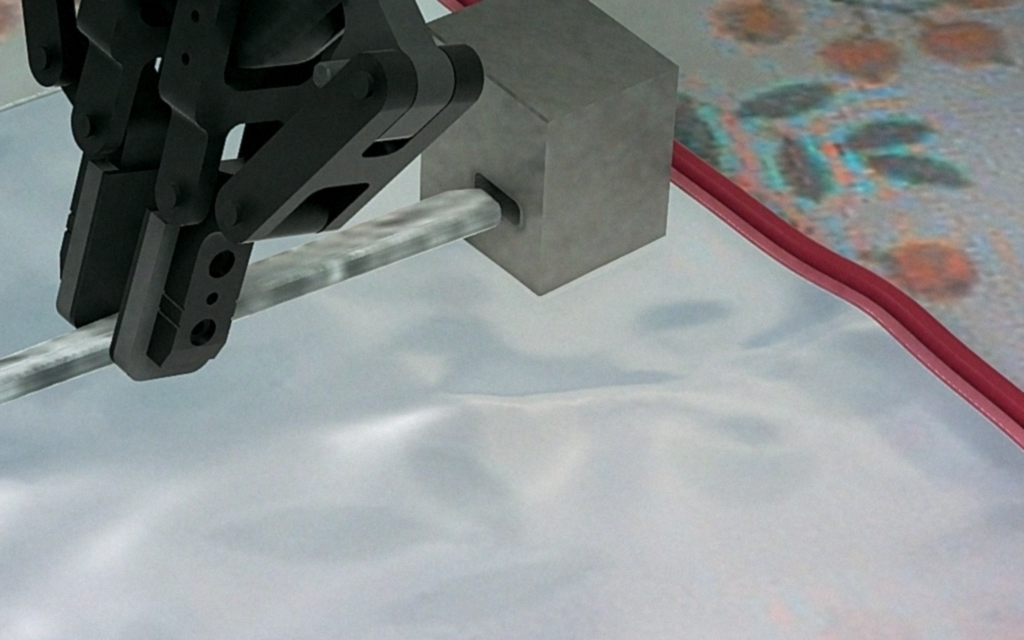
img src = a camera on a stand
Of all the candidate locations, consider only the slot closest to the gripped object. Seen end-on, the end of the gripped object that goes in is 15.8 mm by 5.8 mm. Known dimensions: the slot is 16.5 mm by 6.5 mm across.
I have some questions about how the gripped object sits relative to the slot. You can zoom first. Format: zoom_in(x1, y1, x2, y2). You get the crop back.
zoom_in(250, 30, 590, 370)
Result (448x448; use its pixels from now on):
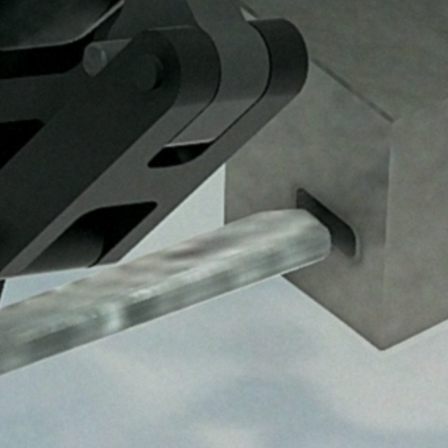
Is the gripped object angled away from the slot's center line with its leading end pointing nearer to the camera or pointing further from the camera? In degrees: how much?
3° further
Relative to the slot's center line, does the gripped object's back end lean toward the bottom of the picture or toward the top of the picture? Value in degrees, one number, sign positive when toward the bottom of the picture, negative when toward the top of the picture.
-3
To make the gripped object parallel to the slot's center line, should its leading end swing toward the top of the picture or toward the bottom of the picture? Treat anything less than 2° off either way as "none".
up
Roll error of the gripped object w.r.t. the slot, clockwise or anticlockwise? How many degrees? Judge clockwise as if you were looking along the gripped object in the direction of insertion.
15° anticlockwise
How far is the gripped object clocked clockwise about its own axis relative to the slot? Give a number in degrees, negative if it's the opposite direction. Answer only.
-15
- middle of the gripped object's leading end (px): (316, 225)
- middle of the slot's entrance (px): (325, 222)
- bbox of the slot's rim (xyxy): [295, 188, 356, 256]
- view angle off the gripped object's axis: 57°
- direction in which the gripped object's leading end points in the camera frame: [0.78, -0.31, 0.54]
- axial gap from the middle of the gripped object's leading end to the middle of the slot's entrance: 2 mm
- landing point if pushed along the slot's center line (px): (324, 221)
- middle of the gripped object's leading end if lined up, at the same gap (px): (318, 226)
